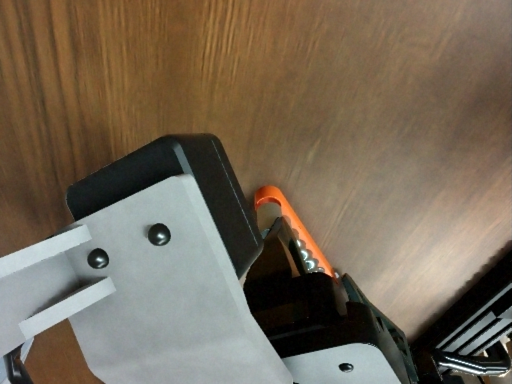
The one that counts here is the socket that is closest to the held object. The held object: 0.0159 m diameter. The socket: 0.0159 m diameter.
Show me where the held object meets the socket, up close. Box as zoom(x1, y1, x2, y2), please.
zoom(220, 160, 320, 260)
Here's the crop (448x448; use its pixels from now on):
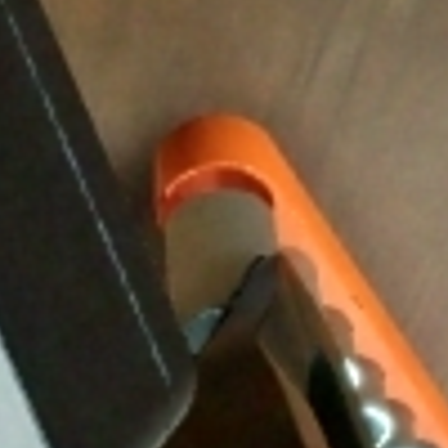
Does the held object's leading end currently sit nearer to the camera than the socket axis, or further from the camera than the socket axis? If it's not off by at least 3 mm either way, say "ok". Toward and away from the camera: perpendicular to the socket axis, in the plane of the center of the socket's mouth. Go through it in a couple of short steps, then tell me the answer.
Leading end at [220, 223], socket at [218, 210]
Gap along the axis ≈ 2.8 mm
Pushed straight in, it lands at [218, 210]
Its miss has a component of 0.1 px further from the camera
Scale that way ≈ 5.09 px/mm
Offset = 0.1 / 5.09 = 0.0 mm
=> ok
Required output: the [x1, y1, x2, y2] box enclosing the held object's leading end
[165, 186, 275, 258]
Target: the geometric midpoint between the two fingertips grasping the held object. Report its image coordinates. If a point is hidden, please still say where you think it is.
[235, 312]
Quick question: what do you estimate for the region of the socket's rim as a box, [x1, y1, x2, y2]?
[163, 168, 273, 250]
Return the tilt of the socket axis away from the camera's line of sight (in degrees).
43
